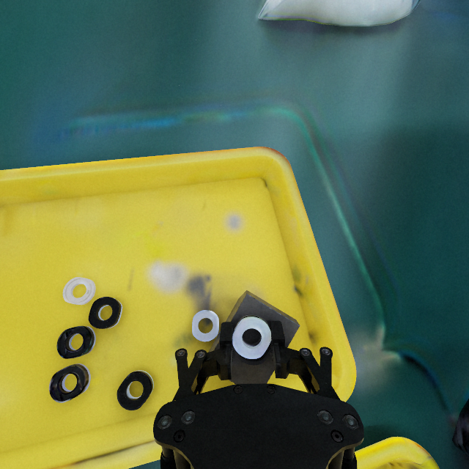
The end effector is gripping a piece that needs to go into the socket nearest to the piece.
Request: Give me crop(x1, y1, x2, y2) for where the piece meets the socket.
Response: crop(190, 270, 310, 390)
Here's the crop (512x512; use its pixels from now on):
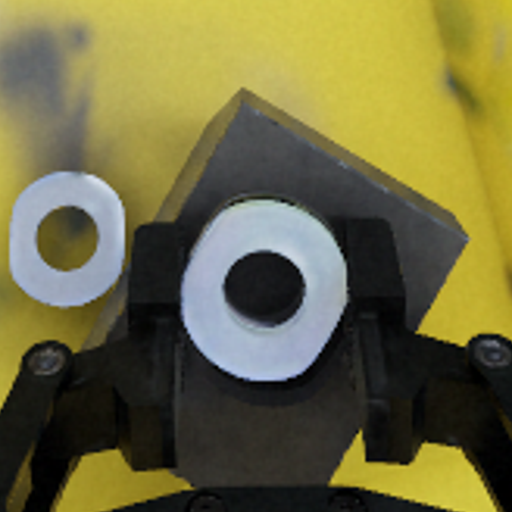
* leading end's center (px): [262, 272]
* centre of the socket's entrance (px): [270, 315]
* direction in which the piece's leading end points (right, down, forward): [0.04, 0.05, 1.00]
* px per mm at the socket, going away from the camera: 6.0
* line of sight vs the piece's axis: 19 degrees
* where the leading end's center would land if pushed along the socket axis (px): [262, 264]
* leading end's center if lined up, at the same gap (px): [270, 324]
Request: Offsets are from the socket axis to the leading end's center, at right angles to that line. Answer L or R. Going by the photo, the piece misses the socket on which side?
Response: L
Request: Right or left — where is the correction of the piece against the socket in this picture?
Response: Right
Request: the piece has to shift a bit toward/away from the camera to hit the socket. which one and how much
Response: away, 8.5 mm
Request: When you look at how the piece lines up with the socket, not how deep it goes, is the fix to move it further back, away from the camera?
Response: Yes
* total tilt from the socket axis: 1 degree
